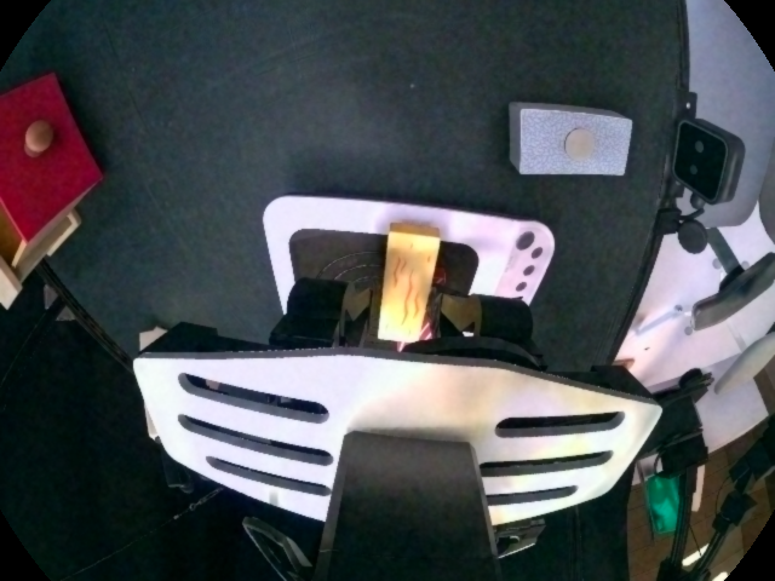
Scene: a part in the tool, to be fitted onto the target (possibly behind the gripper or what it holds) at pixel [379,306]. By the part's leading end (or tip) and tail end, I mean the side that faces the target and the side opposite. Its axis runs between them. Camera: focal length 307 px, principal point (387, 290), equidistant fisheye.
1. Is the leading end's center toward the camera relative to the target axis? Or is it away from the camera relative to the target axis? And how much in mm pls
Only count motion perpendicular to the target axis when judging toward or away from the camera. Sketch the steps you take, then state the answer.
Leading end at (406, 283), target at (379, 306)
Gap along the axis ≈ 11.8 mm
Pushed straight on, it lands at (406, 269)
Its miss has a component of 38.8 px toward the camera
Scale that way ≈ 1.14 px/mm
Offset = 38.8 / 1.14 = 34.0 mm
Final answer: toward, 34.0 mm

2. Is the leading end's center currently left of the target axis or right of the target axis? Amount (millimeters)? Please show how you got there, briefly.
Leading end at (406, 283), target at (379, 306)
Gap along the axis ≈ 11.8 mm
Pushed straight on, it lands at (406, 269)
Its miss has a component of 23.5 px right
Scale that way ≈ 1.59 px/mm
Offset = 23.5 / 1.59 = 14.8 mm
Final answer: right, 14.8 mm

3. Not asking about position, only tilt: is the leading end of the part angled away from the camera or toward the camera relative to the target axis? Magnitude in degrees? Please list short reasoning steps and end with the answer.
If it were straight, the part would be seen about 42° from end-on
It's seen about 38° from end-on
Its tail end leans 42 - 38 = 4° toward the camera, so its leading end points away from the camera
Final answer: away, 4 degrees

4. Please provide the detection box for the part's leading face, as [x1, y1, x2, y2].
[379, 221, 440, 331]

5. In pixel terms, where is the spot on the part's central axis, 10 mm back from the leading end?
(405, 294)

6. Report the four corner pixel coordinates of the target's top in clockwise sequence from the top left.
(257, 195), (521, 222), (456, 373), (294, 356)

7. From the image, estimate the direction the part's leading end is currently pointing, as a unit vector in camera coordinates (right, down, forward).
[0.08, -0.63, 0.77]

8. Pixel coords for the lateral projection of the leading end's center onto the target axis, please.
(377, 319)
